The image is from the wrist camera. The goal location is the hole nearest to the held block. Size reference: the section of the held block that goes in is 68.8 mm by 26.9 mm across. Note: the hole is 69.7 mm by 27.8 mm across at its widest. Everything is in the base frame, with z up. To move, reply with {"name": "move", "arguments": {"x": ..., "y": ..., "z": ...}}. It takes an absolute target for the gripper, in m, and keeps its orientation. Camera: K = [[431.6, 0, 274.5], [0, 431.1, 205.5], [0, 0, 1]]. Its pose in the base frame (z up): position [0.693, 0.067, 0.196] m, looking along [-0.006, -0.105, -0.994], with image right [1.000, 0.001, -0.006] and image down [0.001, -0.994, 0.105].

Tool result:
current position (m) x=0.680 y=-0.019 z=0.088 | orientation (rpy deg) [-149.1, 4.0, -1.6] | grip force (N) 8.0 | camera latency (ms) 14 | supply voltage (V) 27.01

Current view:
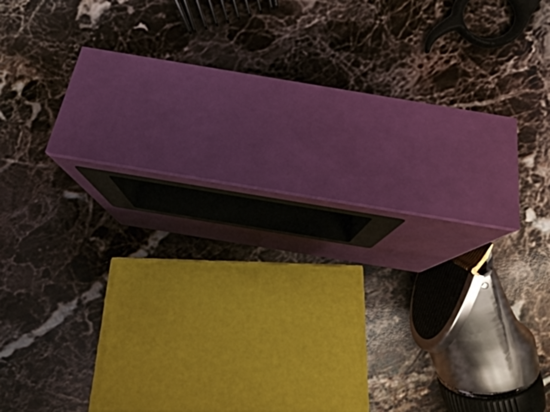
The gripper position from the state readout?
x=0.680 y=-0.019 z=0.088
